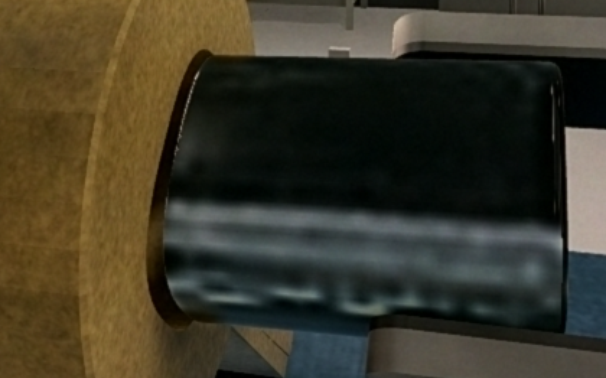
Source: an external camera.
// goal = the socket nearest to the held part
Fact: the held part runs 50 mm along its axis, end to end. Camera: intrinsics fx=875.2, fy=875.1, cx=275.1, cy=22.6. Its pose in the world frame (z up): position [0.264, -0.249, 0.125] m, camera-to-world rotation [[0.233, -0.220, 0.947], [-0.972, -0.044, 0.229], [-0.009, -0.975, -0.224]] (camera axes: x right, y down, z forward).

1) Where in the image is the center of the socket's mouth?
(196,187)
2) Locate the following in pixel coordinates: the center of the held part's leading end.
(209,185)
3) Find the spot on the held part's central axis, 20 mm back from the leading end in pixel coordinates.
(342,192)
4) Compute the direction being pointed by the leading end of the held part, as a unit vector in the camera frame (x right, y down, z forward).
[-0.97, -0.01, 0.26]
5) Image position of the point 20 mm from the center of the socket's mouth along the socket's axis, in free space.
(329,199)
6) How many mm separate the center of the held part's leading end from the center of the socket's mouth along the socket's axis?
1.9 mm
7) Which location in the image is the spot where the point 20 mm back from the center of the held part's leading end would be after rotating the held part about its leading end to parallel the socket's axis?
(342,197)
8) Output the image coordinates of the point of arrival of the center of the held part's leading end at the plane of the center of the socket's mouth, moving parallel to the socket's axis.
(197,184)
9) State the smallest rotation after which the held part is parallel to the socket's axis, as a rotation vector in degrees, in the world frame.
[3, 0, 1]
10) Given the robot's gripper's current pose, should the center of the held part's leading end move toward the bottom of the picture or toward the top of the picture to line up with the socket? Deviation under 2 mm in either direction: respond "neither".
neither
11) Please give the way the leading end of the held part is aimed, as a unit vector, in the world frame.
[0.02, 1.00, -0.04]
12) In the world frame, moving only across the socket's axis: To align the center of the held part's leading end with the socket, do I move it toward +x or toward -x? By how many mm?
0.6 mm -x
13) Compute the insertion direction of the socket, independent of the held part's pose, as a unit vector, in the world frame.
[0.00, 1.00, 0.00]
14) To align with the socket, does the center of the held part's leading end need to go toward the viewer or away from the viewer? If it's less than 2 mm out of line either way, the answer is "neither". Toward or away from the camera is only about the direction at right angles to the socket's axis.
neither
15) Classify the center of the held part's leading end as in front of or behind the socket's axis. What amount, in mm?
0.5 mm behind
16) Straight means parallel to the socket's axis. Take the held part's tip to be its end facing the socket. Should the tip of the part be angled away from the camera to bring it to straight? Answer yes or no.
no
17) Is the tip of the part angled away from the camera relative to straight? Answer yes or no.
yes
